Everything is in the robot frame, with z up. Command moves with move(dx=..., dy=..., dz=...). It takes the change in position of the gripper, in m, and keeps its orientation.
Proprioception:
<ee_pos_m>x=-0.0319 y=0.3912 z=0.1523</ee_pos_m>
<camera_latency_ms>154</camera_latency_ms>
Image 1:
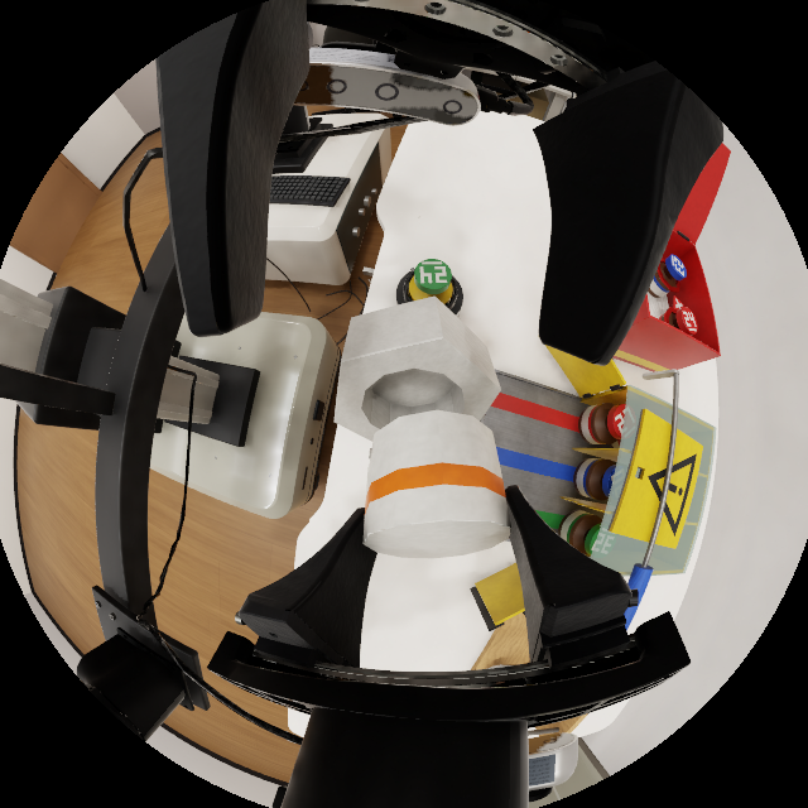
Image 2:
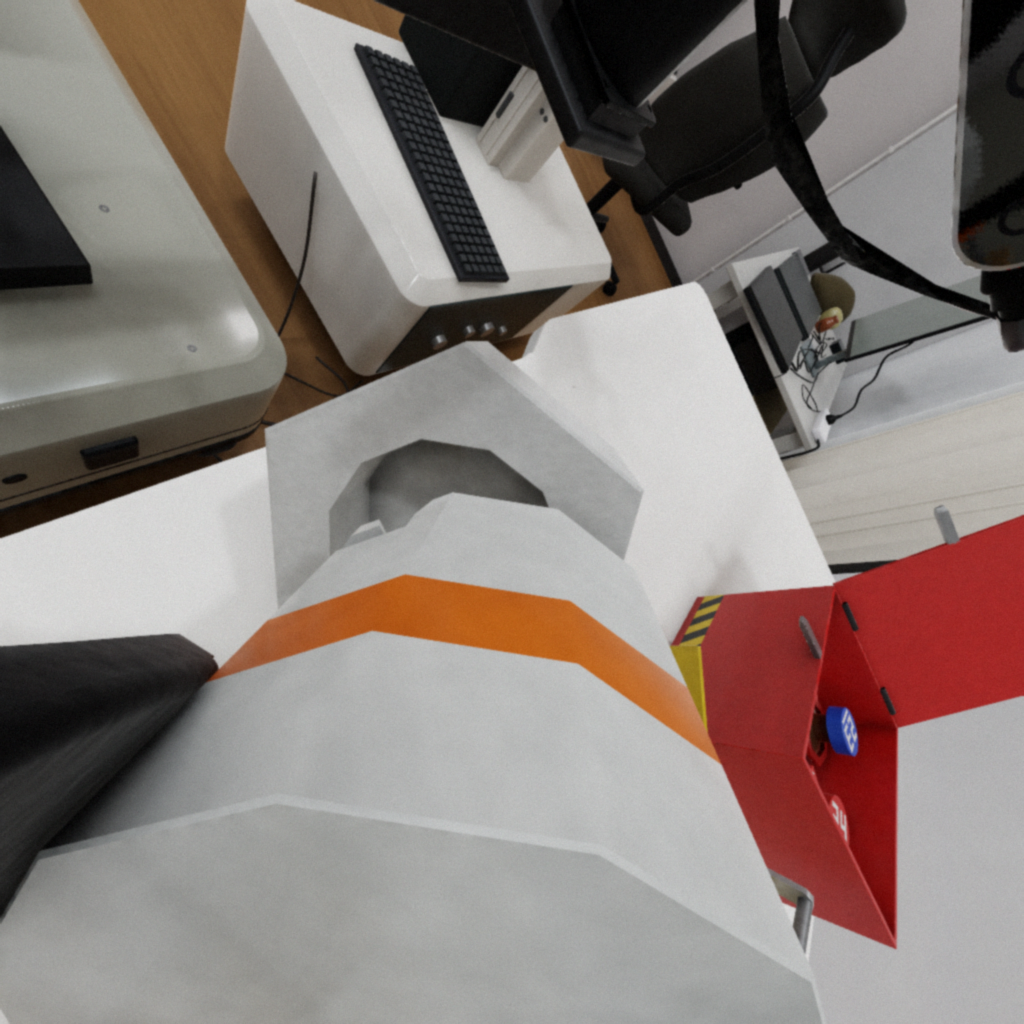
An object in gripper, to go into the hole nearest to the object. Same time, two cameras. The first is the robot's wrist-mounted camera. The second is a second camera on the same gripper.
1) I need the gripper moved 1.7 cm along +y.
move(dx=0.0000, dy=0.0170, dz=0.0000)

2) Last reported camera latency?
154 ms
